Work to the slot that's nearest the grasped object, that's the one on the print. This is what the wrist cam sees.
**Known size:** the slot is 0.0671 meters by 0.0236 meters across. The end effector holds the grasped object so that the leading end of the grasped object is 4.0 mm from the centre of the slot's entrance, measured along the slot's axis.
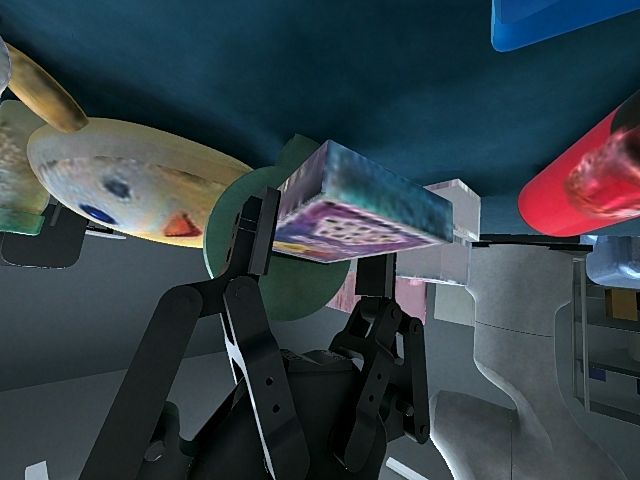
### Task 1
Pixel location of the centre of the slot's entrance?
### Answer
(291, 242)

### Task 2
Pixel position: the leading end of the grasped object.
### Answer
(290, 241)

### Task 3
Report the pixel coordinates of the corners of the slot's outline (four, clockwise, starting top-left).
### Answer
(247, 214), (333, 235), (328, 265), (240, 250)

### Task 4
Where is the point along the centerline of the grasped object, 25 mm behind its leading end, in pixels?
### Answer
(307, 235)

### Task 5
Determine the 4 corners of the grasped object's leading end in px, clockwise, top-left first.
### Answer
(249, 216), (328, 240), (325, 263), (243, 244)

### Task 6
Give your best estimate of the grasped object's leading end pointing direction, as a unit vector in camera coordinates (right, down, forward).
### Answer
[-0.52, 0.17, 0.84]

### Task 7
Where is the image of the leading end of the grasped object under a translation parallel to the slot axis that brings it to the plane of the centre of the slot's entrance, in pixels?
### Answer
(288, 242)

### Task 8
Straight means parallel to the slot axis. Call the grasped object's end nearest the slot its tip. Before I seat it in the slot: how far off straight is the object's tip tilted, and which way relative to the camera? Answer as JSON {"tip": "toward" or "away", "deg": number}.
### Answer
{"tip": "toward", "deg": 3}

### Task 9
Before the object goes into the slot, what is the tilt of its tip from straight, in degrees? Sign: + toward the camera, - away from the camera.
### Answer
+3°

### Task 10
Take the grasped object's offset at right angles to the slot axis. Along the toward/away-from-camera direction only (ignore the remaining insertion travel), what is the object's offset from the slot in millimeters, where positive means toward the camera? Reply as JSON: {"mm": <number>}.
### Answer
{"mm": 2.6}

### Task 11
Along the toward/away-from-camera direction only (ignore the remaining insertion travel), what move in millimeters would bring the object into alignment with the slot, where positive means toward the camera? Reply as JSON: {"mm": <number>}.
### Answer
{"mm": -2.6}

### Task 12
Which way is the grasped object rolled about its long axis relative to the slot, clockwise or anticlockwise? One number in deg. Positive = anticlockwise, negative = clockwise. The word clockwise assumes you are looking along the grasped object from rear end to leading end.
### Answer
-3

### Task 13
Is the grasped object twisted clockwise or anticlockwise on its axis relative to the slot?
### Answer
Clockwise

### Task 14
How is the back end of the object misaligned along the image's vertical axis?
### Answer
Tilted up
